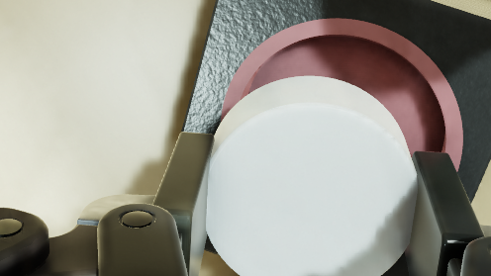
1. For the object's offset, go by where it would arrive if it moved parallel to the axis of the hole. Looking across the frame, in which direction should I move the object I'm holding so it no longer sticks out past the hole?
To the right.
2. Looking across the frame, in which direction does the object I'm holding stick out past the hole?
To the left.
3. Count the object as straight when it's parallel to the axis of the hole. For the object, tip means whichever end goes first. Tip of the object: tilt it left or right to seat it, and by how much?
Right by 11°
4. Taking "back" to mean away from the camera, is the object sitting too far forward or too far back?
too far back
